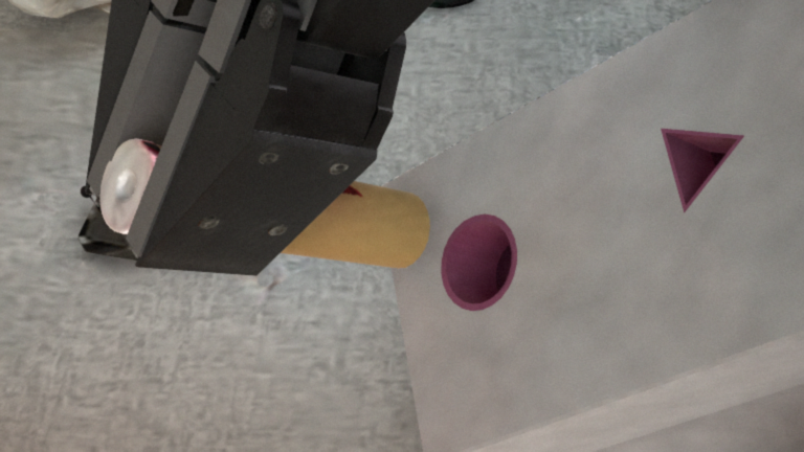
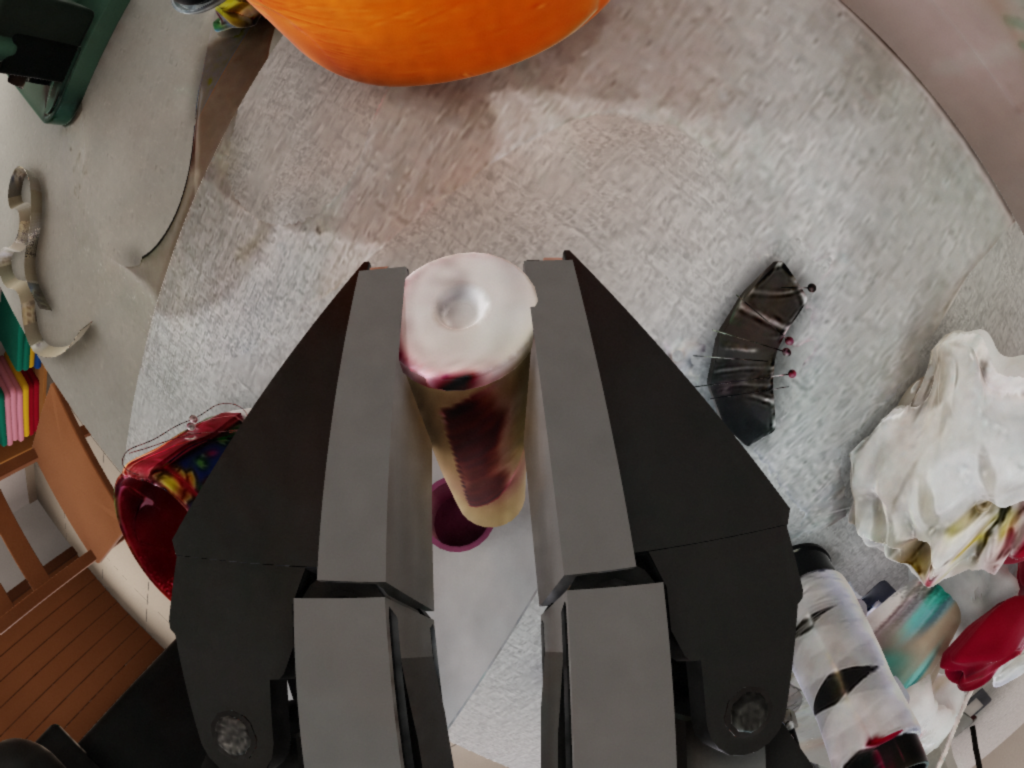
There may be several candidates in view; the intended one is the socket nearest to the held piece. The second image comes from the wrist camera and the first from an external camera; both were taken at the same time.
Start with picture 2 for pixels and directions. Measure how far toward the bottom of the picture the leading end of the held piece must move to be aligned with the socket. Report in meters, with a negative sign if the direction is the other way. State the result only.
0.0019

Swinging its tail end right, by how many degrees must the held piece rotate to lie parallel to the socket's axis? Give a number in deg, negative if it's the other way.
1

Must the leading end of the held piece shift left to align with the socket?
yes

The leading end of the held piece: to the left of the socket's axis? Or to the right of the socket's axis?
right

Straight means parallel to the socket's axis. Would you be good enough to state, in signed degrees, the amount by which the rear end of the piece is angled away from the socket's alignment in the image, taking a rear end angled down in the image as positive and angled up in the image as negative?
-4°

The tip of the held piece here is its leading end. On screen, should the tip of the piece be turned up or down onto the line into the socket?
up
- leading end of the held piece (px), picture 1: (403, 230)
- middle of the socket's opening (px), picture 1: (478, 262)
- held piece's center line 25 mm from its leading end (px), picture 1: (317, 216)
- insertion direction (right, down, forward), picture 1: [0.68, 0.17, 0.71]
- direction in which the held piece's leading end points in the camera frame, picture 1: [0.71, 0.12, 0.69]
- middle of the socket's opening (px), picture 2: (457, 513)
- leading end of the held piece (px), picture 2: (490, 494)
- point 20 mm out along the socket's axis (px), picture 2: (447, 497)
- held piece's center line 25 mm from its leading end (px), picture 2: (484, 458)
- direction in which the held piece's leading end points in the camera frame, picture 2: [0.01, 0.51, 0.86]
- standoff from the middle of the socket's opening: 0.0160 m
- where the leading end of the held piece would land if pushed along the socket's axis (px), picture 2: (492, 506)
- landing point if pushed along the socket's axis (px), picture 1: (450, 241)

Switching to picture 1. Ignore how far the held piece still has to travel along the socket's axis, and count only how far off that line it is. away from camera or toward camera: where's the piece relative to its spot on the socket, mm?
away from camera, 9.8 mm
